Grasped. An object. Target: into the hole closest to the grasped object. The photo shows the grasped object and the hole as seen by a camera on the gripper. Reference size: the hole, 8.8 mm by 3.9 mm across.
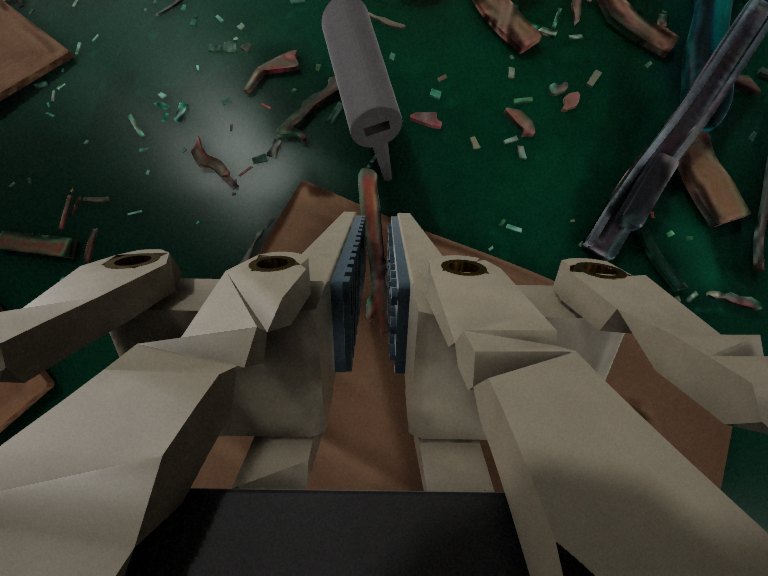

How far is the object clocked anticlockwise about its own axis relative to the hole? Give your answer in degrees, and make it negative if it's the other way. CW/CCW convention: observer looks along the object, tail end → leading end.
1
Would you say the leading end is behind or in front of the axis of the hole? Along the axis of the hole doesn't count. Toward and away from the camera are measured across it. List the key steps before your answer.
Leading end at (366, 168), hole at (376, 128)
Gap along the axis ≈ 8.3 mm
Pushed straight in, it lands at (360, 148)
Its miss has a component of 13.7 px away from the viewer
Scale that way ≈ 2.03 px/mm
Offset = 13.7 / 2.03 = 6.7 mm
=> behind
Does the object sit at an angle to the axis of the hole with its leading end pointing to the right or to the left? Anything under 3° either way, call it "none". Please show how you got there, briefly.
Leading end at (366, 168)
50 mm back along its center line: (381, 311)
If it were straight, that would be at (403, 304)
The difference has a component of 24.7 px to the left
At about 3.06 px/mm, that's 24.7 / 3.06 = 8.1 mm
Its tail end leans asin(8.1 / 50) = 9° that way, so its leading end points to the right
=> right
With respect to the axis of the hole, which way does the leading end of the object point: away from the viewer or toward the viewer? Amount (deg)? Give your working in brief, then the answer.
If it were straight, the object would be seen about 55° from end-on
It's seen about 66° from end-on
Its tail end leans 66 - 55 = 11° away from the viewer, so its leading end points toward the viewer
=> toward, 11°
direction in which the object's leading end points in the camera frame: [-0.11, -0.99, 0.05]
